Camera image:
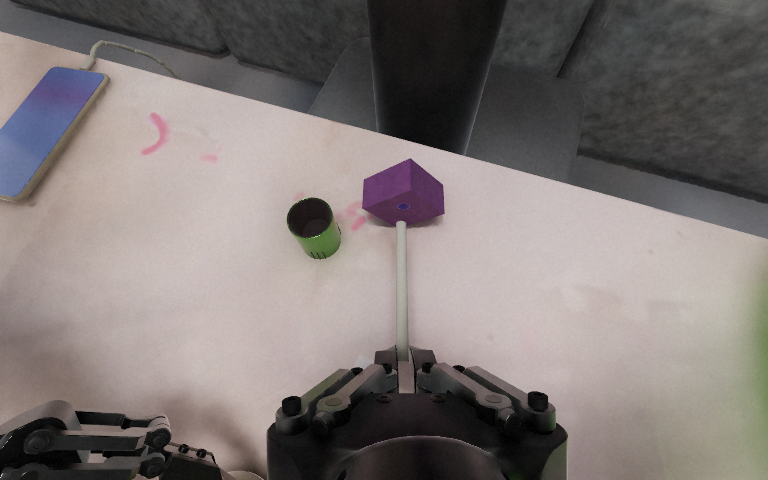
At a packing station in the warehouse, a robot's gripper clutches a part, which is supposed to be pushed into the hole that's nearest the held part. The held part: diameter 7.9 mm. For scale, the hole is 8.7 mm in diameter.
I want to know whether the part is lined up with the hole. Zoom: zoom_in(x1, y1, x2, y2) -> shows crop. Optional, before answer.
zoom_in(340, 190, 440, 290)
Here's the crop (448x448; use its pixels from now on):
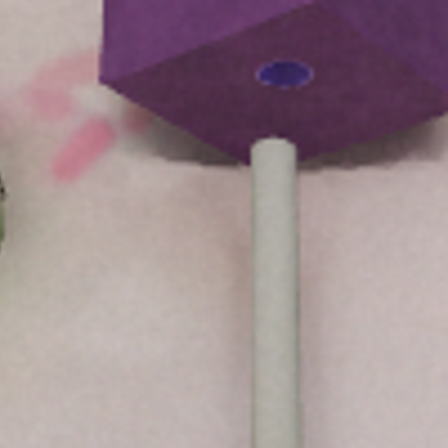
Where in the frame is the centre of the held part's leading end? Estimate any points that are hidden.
[273, 149]
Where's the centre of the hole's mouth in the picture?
[284, 74]
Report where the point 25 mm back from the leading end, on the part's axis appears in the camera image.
[275, 275]
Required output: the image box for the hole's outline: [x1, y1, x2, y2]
[259, 61, 310, 86]
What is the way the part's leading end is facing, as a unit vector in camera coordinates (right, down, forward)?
[0.02, -0.84, 0.54]
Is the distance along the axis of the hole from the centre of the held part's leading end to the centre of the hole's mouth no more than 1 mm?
No
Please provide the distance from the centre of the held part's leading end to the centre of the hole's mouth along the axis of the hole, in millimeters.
12.9
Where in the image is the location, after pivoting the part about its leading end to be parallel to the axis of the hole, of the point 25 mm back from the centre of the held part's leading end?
[273, 285]
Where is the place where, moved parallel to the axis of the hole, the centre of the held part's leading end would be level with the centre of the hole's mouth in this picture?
[274, 83]
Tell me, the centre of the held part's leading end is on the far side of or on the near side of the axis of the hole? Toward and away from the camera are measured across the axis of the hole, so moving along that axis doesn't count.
Far side
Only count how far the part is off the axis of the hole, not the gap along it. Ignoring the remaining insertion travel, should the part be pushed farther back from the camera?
No.
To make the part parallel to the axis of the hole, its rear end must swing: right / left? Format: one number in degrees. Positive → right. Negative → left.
-1
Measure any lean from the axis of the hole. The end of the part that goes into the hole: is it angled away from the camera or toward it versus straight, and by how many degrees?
Away from the camera, 9°
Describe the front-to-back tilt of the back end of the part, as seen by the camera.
Leaning toward the camera
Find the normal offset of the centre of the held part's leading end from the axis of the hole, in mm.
3.7
